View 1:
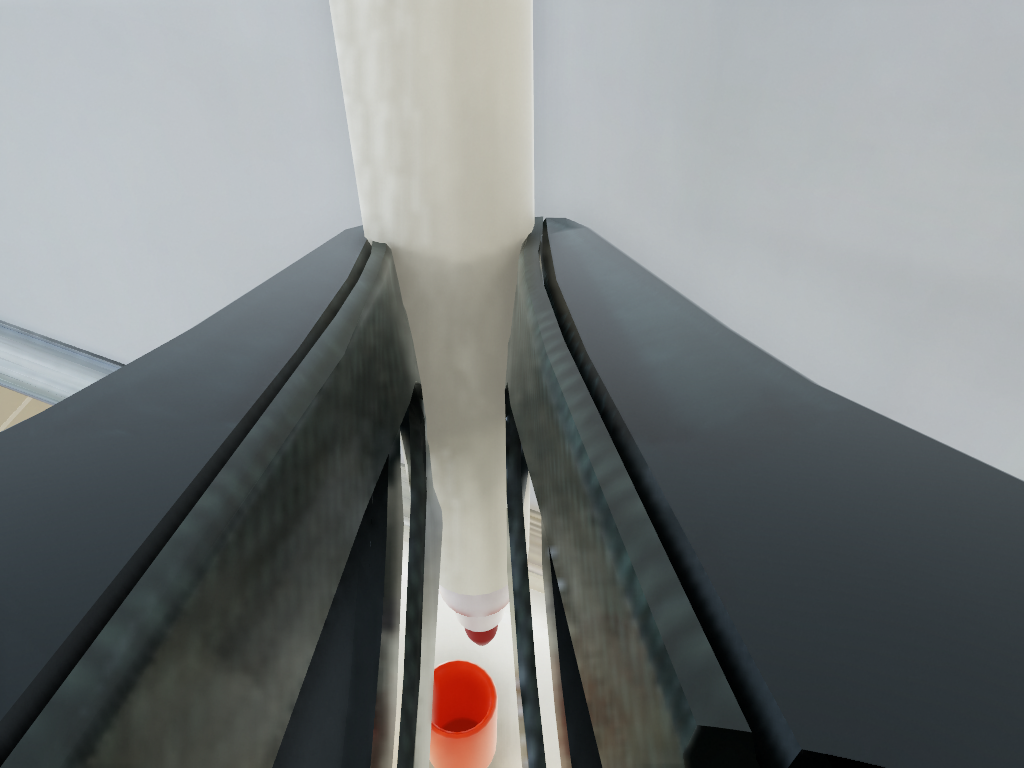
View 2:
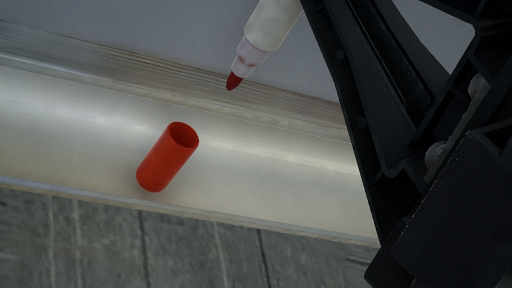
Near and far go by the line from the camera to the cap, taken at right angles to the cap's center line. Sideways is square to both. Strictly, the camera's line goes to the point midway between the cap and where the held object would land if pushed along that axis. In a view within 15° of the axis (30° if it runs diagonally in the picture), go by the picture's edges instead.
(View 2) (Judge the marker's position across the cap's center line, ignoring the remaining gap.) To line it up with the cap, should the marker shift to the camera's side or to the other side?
the camera's side
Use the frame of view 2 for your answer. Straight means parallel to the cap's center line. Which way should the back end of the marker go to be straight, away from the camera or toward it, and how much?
Toward the camera, 1.6 degrees.
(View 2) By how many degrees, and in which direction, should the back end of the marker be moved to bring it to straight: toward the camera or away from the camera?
1.6°, toward the camera
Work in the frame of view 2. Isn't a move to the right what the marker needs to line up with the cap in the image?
No
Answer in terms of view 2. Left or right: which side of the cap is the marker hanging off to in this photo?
right
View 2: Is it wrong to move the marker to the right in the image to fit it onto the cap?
Yes
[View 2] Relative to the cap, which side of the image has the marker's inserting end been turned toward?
Right
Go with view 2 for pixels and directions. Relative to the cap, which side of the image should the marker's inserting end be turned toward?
Left
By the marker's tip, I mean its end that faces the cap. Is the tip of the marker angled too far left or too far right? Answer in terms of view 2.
Too far right
